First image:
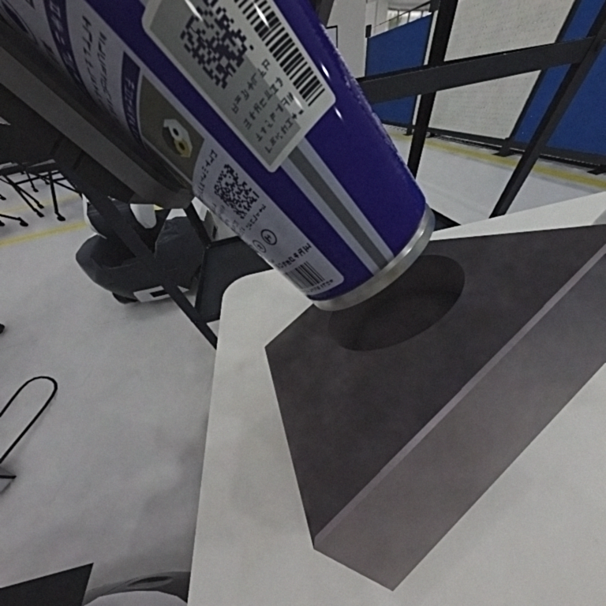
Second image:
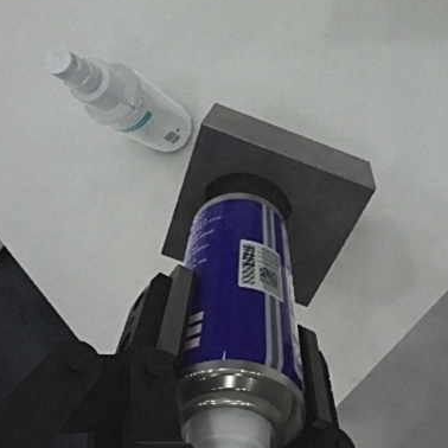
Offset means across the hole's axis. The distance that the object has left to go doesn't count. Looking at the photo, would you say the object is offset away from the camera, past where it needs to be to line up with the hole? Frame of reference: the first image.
No
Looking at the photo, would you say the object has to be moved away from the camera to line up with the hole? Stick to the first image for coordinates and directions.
Yes
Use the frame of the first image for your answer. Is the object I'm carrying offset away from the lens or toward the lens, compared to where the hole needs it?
It's offset toward the lens.
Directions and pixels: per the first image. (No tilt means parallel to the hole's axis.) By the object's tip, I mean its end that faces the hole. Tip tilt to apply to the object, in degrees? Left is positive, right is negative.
+6.3°
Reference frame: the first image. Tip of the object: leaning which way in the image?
Right
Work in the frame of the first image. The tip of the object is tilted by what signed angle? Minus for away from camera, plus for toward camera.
-4.2°
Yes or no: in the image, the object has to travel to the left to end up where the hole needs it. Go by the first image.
Yes
